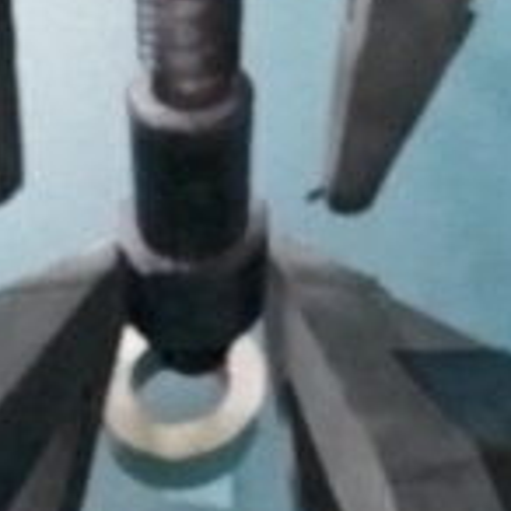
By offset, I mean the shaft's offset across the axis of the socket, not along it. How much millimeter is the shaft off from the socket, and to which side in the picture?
1.8 mm to the right
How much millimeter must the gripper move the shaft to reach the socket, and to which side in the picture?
1.8 mm to the left
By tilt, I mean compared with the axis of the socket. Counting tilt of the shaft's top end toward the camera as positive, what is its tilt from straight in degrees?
-3.9°
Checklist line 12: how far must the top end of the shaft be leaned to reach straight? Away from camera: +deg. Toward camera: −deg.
-3.9°
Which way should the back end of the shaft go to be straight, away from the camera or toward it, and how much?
Toward the camera, 3.9 degrees.
